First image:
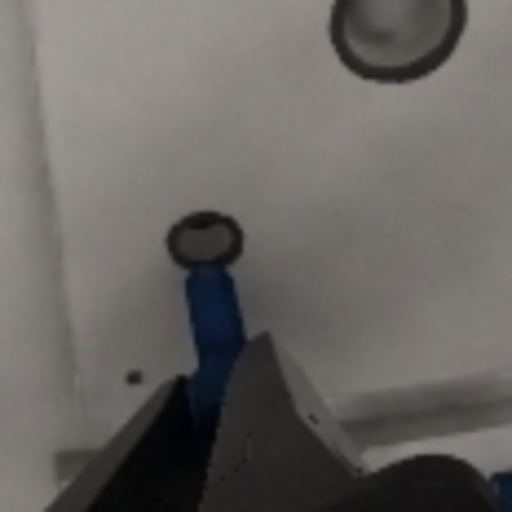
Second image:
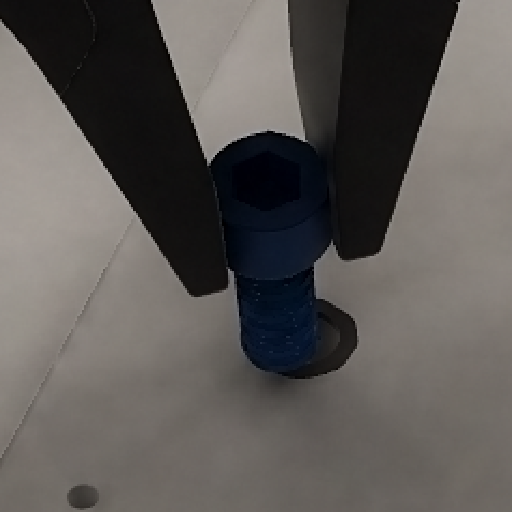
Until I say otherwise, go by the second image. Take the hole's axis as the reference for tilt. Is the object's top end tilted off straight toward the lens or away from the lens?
Toward the lens, 11.8 degrees.

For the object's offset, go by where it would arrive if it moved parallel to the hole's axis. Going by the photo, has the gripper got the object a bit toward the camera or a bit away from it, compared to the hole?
A bit toward the camera, 5.0 mm.

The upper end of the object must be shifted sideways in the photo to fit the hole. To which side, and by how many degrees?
Right, 1.6°

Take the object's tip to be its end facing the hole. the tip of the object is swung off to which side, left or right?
right

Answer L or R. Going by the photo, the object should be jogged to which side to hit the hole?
R

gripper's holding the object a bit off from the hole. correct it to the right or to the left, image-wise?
to the right
